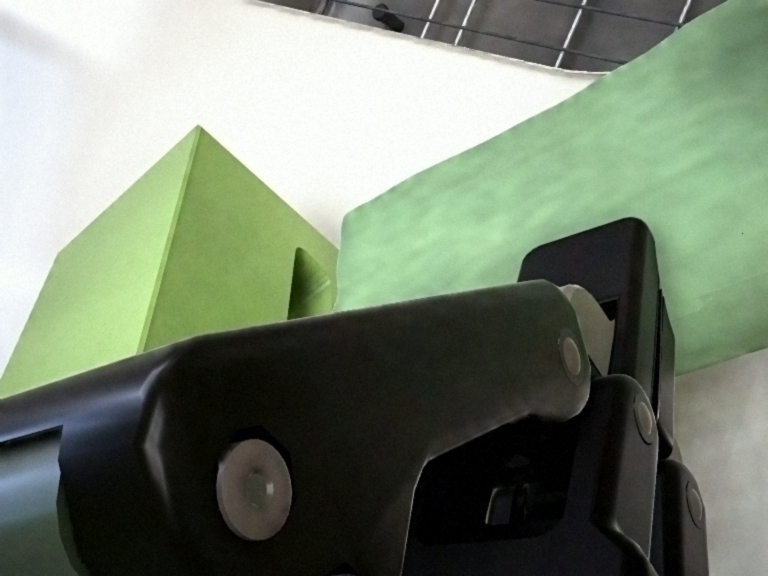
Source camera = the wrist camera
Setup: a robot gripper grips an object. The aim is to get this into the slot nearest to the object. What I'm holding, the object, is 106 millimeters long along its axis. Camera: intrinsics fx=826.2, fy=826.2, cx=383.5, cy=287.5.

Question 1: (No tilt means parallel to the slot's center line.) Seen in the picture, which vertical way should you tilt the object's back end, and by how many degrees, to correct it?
Up, 9°

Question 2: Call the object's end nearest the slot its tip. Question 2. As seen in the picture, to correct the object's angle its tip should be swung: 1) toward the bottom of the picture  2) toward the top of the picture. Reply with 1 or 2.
1
